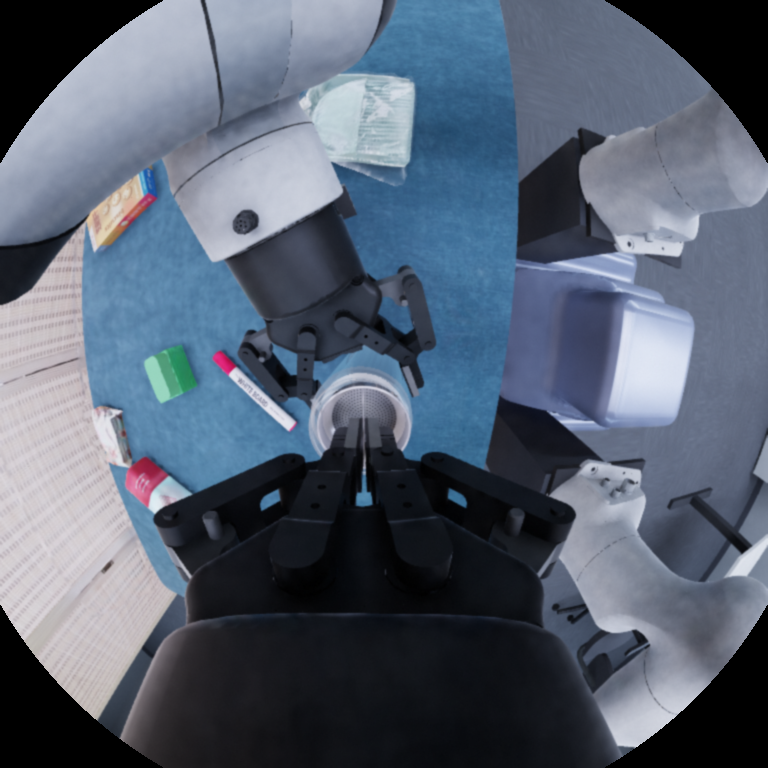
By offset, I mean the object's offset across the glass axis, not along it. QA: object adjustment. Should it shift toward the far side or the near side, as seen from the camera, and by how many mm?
Far side, 13.4 mm

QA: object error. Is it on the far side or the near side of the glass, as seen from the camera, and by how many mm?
Near side, 13.4 mm

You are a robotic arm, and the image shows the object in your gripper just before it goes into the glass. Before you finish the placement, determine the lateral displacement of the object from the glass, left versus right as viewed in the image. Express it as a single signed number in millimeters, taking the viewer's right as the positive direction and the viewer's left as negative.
+1.8 mm

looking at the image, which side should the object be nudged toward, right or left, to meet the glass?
left

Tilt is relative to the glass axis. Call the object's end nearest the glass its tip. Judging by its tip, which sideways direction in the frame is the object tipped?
Left

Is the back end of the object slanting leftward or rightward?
It slants rightward.

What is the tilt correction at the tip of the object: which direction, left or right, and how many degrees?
Right, 5°

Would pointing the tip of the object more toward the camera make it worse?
Yes

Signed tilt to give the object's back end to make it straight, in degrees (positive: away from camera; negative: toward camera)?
-3°

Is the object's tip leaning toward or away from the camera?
It's leaning toward the camera.
